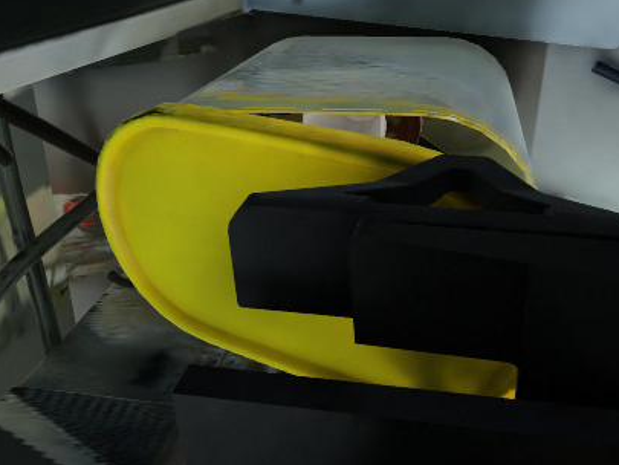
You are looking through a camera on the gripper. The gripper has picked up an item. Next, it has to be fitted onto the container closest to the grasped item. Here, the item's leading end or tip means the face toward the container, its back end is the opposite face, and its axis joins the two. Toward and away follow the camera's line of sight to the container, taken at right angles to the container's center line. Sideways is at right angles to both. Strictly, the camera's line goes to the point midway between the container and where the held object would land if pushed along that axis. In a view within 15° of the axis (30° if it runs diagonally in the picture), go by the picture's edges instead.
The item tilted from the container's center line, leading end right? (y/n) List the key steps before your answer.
Leading end at (300, 250)
10 mm back along its center line: (282, 264)
If it were straight, that would be at (292, 266)
The difference has a component of 9.9 px left
At about 3.24 px/mm, that's 9.9 / 3.24 = 3.1 mm
Its back end leans asin(3.1 / 10) = 18° that way, so its leading end points right
=> Yes
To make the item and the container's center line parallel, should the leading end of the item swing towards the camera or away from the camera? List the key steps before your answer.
Leading end at (300, 250)
10 mm back along its center line: (282, 264)
If it were straight, that would be at (292, 266)
The difference has a component of 4.6 px away from the camera
At about 2.69 px/mm, that's 4.6 / 2.69 = 1.7 mm
Its back end leans asin(1.7 / 10) = 10° that way, so its leading end points towards the camera
=> Away
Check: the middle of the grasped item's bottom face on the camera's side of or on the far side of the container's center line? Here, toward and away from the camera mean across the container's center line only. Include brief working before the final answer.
Leading end at (300, 250), container at (318, 217)
Gap along the axis ≈ 32.4 mm
Pushed straight on, it lands at (322, 206)
Its miss has a component of 11.0 px towards the camera
Scale that way ≈ 2.39 px/mm
Offset = 11.0 / 2.39 = 4.6 mm
=> Camera's side
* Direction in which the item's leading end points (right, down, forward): [0.47, -0.40, 0.79]
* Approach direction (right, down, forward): [0.14, -0.43, 0.89]
